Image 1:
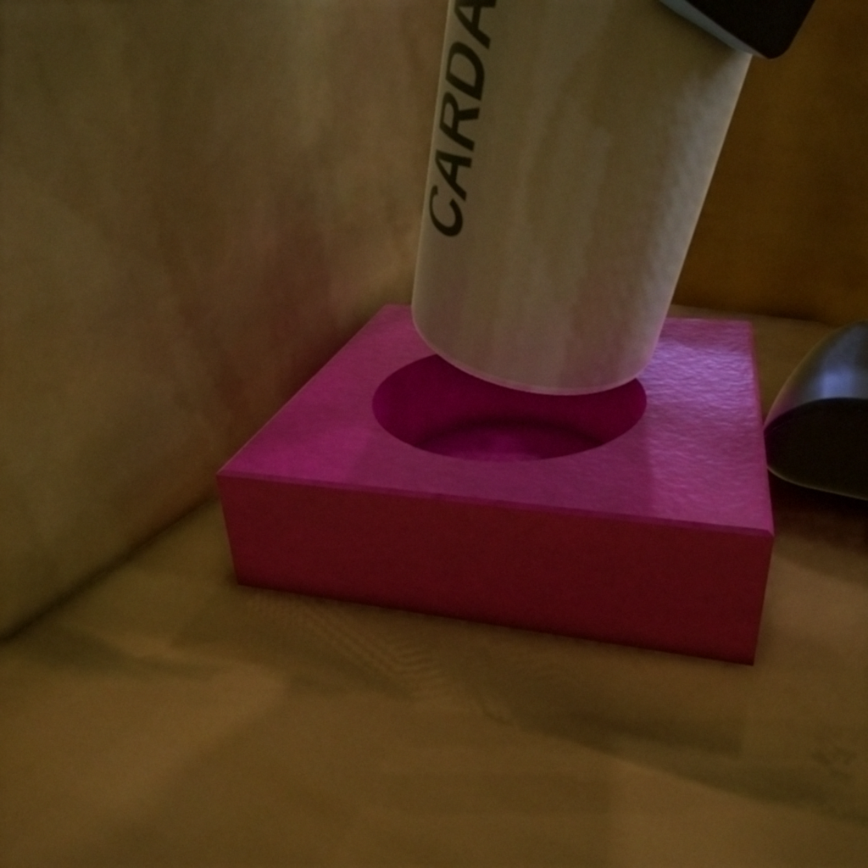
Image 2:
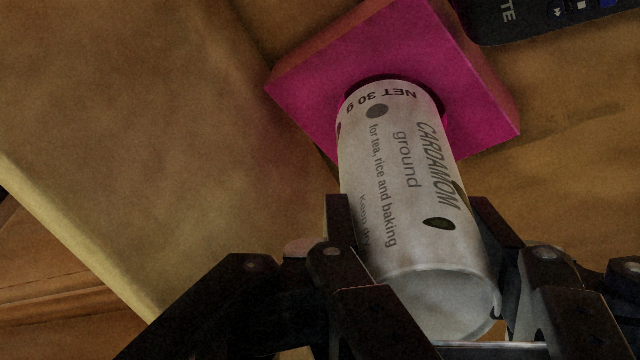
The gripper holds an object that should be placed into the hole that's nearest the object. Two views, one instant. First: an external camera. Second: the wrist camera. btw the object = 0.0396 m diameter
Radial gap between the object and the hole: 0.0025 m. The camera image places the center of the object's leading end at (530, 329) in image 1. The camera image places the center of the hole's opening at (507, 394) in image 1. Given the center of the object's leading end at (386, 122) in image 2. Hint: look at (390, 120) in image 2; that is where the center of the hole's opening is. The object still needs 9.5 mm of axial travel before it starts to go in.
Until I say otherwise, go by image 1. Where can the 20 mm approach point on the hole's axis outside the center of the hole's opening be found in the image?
(505, 276)

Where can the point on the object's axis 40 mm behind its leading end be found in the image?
(588, 72)

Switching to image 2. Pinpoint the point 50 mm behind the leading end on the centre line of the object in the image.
(404, 211)

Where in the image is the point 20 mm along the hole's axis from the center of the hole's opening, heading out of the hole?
(384, 152)

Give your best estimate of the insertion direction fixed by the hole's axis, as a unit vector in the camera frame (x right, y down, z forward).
[0.21, -0.68, 0.71]

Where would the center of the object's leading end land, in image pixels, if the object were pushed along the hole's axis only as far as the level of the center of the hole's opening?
(389, 108)

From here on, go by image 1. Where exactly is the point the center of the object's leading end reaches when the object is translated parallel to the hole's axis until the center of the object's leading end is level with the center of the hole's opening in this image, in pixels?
(530, 382)

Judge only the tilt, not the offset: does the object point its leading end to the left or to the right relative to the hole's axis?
Left

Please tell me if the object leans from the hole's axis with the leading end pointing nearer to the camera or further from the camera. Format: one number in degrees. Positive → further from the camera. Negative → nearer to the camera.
8

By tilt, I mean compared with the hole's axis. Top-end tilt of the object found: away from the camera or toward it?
The top end is tilted 8° toward the camera.

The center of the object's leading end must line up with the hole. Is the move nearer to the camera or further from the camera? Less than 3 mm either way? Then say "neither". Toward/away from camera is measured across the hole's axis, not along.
Nearer

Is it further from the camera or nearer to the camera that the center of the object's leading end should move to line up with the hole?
Nearer
